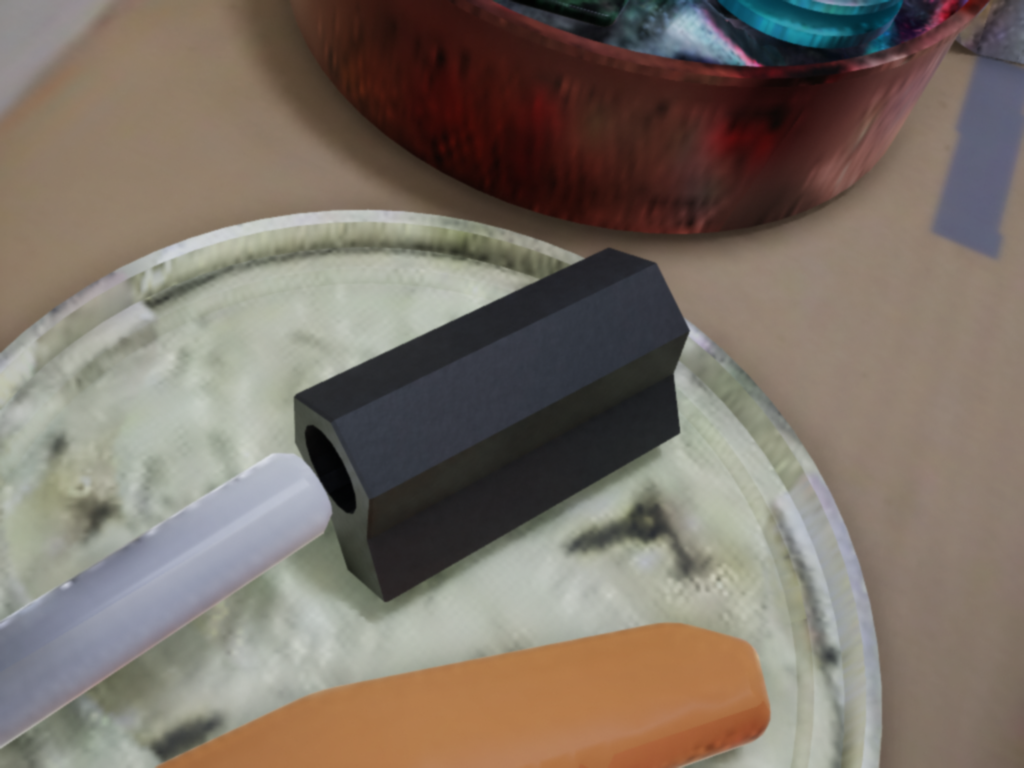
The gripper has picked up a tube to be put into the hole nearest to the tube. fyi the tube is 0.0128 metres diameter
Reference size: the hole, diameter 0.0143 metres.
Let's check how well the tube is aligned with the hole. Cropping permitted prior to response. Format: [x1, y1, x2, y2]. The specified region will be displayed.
[0, 278, 490, 768]
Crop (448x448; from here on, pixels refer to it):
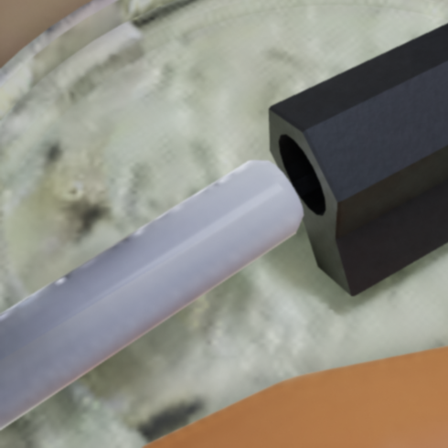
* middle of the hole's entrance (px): [301, 175]
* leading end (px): [283, 189]
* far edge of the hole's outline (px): [290, 181]
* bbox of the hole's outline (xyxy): [278, 134, 325, 215]
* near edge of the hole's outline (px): [314, 168]
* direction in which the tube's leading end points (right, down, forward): [0.75, -0.49, 0.45]
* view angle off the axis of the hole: 73 deg
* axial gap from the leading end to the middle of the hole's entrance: 5.8 mm
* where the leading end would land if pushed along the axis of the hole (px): [316, 173]
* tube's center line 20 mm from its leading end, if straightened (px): [161, 252]
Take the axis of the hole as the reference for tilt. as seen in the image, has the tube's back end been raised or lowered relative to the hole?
it's been lowered.
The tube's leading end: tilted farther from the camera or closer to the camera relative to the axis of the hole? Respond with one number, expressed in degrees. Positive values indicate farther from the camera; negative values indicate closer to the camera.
1
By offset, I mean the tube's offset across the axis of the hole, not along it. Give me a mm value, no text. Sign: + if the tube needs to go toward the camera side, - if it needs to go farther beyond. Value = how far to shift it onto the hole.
-7.2
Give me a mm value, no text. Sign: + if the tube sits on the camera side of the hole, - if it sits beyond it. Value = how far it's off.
7.2
